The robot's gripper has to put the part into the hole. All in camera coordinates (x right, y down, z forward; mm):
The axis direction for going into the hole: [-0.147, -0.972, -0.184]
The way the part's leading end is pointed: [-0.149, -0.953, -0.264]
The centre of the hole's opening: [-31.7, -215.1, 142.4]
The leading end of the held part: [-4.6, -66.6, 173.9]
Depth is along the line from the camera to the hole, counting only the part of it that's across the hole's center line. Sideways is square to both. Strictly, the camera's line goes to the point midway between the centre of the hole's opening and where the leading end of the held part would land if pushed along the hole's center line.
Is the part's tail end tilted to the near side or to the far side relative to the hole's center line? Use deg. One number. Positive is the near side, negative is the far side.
-5
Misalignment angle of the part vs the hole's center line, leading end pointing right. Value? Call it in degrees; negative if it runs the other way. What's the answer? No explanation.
0
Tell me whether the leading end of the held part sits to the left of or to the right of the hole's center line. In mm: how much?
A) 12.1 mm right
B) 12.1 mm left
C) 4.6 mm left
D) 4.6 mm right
D
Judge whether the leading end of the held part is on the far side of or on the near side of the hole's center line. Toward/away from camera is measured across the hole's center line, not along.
Far side
